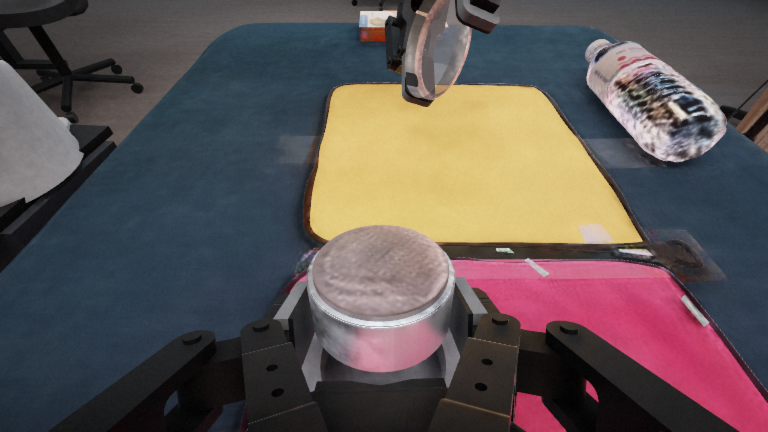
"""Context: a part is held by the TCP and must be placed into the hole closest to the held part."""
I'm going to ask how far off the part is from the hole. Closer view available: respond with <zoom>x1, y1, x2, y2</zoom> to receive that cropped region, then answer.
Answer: <zoom>220, 162, 490, 432</zoom>
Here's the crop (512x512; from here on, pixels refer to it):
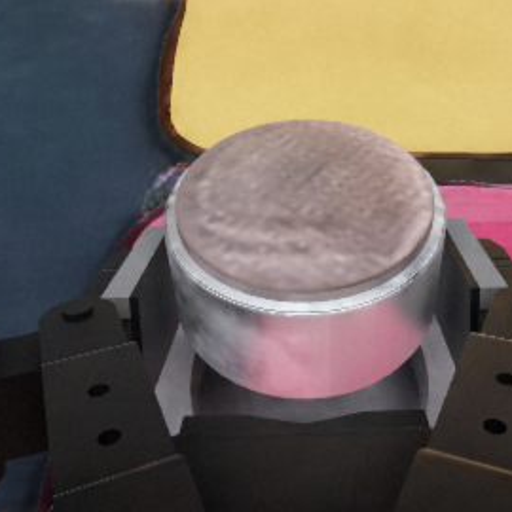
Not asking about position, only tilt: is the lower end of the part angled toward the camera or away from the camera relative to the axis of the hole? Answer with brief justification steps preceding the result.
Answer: Lower end at (306, 283)
20 mm back along its center line: (305, 218)
If it were straight, that would be at (306, 235)
The difference has a component of 19.0 px away from the camera
At about 4.06 px/mm, that's 19.0 / 4.06 = 4.7 mm
Its top leans asin(4.7 / 20) = 14° that way, so its lower end points toward the camera
=> Toward
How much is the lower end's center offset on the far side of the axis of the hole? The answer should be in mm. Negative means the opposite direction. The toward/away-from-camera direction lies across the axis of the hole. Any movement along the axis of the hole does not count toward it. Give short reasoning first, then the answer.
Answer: Lower end at (306, 283), hole at (309, 373)
Gap along the axis ≈ 39.1 mm
Pushed straight in, it lands at (306, 354)
Its miss has a component of 18.5 px away from the camera
Scale that way ≈ 3.71 px/mm
Offset = 18.5 / 3.71 = 5.0 mm
=> 5.0
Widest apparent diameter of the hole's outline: 243 px
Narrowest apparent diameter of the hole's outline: 237 px
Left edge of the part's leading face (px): (179, 284)
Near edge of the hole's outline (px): (309, 509)
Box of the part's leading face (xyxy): [177, 199, 435, 400]
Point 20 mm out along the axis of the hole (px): (309, 340)
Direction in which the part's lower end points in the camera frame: [0.01, 0.84, 0.54]
